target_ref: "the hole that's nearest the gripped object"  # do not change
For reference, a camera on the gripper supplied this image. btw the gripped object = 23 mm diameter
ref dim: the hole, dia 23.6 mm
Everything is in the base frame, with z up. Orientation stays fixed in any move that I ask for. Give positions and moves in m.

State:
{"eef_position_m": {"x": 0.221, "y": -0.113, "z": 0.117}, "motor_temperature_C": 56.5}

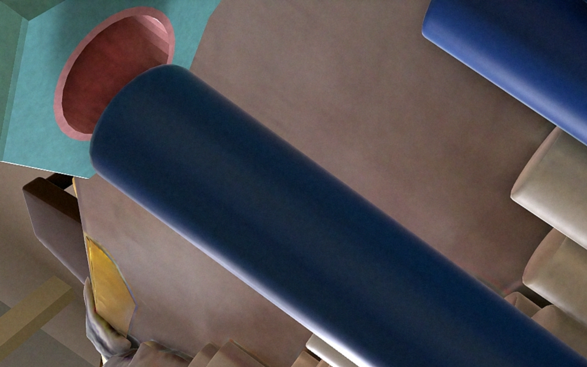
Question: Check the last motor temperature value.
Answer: 56.5 C
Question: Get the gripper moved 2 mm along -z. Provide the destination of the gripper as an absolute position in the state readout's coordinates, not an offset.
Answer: {"x": 0.221, "y": -0.113, "z": 0.115}
